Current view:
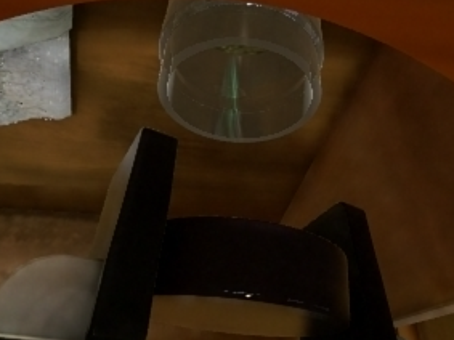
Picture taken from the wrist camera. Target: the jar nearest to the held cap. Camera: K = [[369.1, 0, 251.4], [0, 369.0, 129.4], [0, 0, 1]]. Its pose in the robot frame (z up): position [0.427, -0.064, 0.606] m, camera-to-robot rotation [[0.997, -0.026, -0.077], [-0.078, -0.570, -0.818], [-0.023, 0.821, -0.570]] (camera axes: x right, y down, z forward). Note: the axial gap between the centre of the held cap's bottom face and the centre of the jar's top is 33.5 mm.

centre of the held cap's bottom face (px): [238, 256]
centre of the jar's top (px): [239, 99]
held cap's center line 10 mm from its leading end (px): [233, 308]
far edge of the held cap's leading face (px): [237, 281]
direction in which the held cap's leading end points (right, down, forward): [0.08, -0.82, 0.57]
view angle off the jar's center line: 51°
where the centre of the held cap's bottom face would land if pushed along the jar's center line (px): [244, 126]
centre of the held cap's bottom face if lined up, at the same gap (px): [232, 239]
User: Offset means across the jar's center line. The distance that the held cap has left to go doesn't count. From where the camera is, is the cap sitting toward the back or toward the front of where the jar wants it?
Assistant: back
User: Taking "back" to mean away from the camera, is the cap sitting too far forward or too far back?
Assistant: too far back
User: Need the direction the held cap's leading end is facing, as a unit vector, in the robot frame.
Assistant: [0.06, -0.01, -1.00]
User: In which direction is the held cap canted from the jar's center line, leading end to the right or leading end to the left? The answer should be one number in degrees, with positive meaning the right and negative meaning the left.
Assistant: 4
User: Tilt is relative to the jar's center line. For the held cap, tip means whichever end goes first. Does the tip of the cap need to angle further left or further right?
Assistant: Further left
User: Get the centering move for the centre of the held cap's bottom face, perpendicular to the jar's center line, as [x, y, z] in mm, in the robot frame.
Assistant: [-0.1, 10.9, 0.0]
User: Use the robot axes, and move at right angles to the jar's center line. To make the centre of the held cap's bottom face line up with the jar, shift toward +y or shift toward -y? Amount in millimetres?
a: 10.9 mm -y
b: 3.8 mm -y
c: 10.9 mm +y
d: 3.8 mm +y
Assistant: c
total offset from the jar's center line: 10.9 mm
